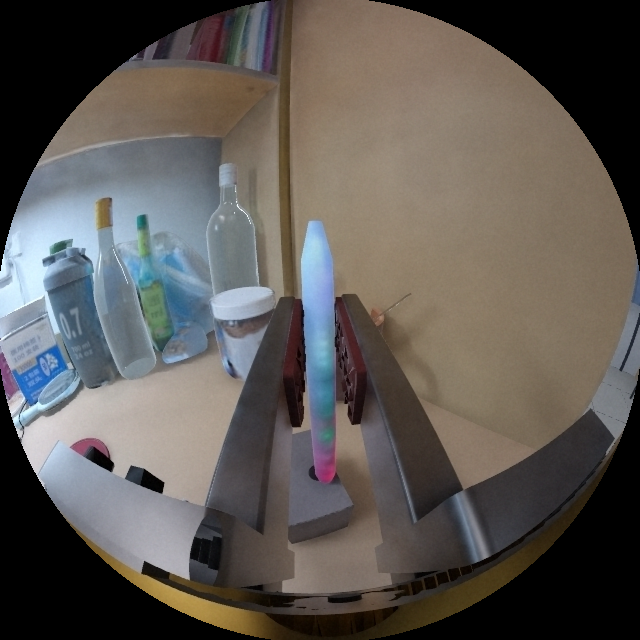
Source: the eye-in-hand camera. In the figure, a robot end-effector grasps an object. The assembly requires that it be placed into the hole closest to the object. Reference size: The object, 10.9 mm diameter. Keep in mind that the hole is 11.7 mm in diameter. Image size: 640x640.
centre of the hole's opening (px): (318, 472)
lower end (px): (325, 477)

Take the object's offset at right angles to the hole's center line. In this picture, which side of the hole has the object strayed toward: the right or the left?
It has strayed toward the right.

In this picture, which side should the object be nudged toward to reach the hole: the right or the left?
It should be nudged toward the left.
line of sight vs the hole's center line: 28°
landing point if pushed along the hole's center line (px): (325, 479)
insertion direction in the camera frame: [0.02, 0.92, 0.39]
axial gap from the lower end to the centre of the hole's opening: 2.7 mm
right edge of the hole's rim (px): (328, 471)
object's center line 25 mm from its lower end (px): (324, 452)
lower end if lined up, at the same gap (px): (318, 470)

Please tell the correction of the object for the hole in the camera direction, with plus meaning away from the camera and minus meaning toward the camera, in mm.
+5.3 mm

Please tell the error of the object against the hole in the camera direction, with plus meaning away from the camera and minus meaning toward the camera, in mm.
-5.3 mm

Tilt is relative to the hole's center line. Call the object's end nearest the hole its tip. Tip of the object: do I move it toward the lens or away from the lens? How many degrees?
Away from the lens, 5°
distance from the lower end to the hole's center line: 6.5 mm
